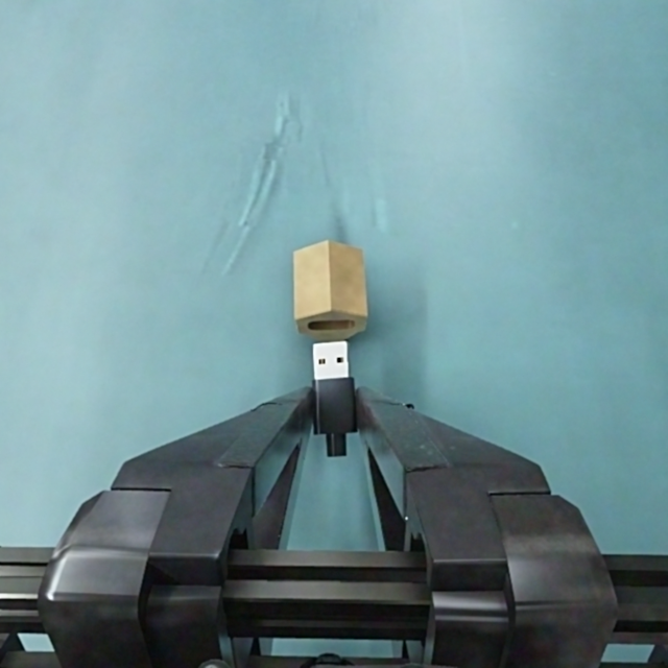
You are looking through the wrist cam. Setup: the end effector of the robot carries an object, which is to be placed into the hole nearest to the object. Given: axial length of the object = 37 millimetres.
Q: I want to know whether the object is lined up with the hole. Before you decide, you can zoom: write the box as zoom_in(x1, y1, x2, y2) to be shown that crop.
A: zoom_in(190, 240, 460, 510)
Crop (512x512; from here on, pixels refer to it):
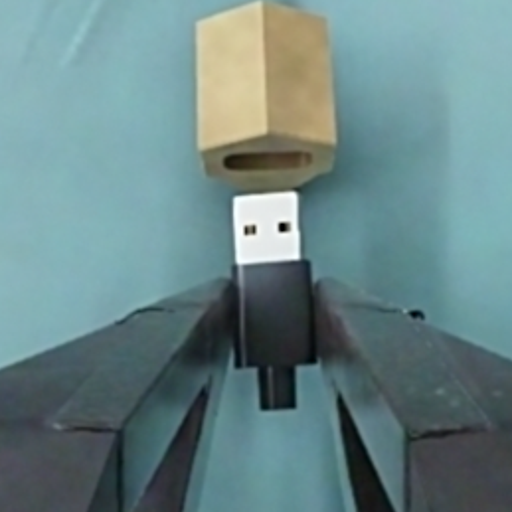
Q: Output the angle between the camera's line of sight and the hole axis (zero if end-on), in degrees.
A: 70
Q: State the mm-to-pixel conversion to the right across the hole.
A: 5.2
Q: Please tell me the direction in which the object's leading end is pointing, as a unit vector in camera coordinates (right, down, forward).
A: [-0.05, -0.97, 0.24]
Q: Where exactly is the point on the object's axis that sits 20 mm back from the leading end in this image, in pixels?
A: (273, 309)
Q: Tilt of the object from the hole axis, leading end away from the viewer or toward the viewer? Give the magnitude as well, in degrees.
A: 5 degrees toward
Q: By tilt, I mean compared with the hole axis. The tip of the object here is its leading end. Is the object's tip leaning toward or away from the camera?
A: It's leaning toward the camera.
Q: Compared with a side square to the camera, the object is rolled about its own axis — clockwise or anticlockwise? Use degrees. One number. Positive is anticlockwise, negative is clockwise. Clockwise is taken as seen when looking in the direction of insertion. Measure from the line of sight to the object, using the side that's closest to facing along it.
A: 10
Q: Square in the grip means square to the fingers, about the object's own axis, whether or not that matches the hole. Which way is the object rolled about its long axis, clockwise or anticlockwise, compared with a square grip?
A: Anticlockwise
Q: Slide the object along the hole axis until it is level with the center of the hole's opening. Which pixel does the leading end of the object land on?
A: (265, 146)
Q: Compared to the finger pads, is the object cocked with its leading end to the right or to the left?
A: Left
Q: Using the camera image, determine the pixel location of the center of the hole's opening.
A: (267, 161)
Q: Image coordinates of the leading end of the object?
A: (267, 197)
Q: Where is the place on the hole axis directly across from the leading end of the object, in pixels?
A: (269, 210)
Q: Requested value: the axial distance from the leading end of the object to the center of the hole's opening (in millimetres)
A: 9.9
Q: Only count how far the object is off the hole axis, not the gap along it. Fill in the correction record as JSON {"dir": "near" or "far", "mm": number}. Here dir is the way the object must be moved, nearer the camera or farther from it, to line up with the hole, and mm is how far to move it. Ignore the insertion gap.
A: {"dir": "far", "mm": 8.1}
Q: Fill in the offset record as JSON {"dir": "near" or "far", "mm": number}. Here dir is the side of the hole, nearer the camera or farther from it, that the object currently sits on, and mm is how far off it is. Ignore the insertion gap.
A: {"dir": "near", "mm": 8.1}
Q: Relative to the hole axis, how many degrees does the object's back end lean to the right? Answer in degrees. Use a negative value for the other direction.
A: 1
